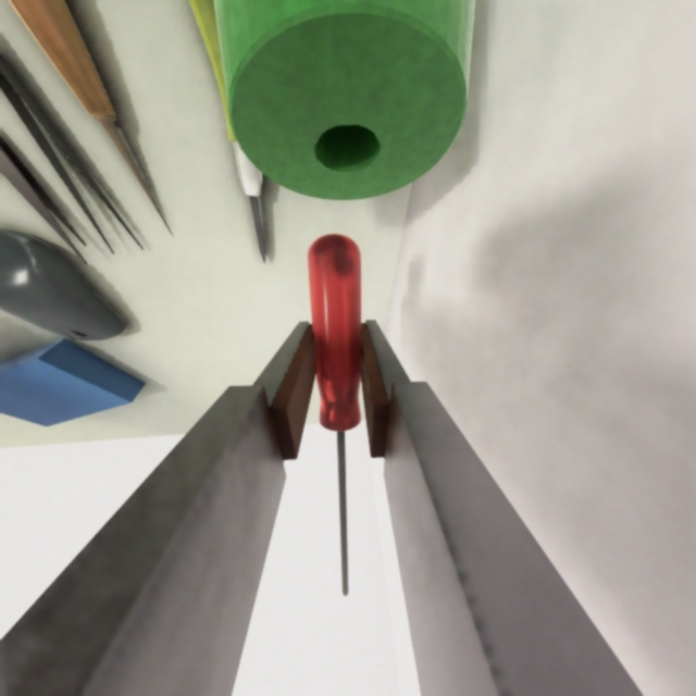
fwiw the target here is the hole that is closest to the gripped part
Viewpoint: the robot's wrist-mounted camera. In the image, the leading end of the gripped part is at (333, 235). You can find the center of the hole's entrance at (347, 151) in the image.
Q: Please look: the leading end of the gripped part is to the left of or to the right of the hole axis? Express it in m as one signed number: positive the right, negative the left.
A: -0.0053

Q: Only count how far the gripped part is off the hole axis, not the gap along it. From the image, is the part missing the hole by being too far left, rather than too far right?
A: Yes

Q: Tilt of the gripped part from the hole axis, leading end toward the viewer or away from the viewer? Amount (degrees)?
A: 0°

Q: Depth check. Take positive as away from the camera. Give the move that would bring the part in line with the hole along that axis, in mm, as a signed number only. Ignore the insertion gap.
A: +5.3

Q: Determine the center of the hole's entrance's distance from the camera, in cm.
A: 9.2 cm

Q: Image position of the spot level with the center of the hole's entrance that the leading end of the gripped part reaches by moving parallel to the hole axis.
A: (329, 139)
